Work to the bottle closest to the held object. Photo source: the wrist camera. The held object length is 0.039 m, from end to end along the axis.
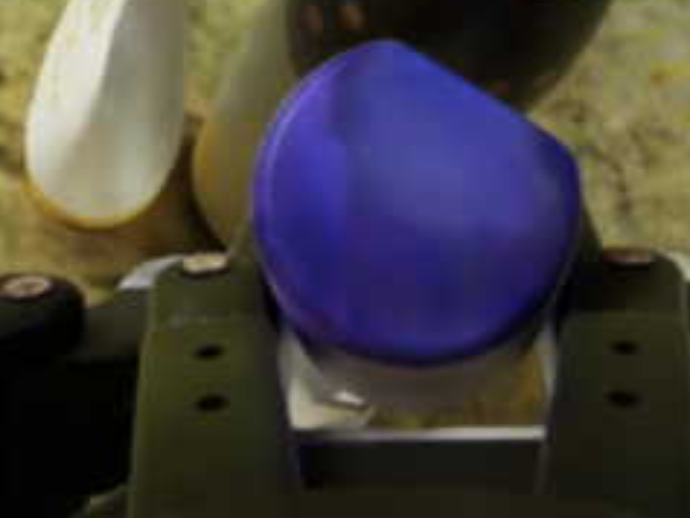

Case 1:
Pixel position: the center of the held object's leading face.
(417, 264)

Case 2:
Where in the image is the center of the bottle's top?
(347, 328)

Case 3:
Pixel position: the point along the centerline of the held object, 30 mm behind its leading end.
(417, 207)

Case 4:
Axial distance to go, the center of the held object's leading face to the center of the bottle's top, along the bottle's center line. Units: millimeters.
34.3 mm

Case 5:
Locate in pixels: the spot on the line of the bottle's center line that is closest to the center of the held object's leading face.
(418, 293)

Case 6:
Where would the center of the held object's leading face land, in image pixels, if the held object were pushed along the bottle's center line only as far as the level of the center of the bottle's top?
(346, 304)

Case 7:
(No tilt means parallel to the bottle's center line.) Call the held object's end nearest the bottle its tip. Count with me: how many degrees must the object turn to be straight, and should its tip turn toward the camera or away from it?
16 degrees, toward the camera.

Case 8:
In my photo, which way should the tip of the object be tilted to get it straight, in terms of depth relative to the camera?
Toward the camera

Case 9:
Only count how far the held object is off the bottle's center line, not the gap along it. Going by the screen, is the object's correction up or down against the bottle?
The correction is down on the screen.

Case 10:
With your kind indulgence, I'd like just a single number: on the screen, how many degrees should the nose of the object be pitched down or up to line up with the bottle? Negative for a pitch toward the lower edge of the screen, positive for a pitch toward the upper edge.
+9°

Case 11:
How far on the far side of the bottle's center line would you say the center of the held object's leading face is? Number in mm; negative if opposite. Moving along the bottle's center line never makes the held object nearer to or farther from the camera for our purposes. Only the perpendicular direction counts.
1.5

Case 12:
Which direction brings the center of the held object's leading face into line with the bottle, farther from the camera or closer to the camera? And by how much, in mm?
Closer, 1.5 mm
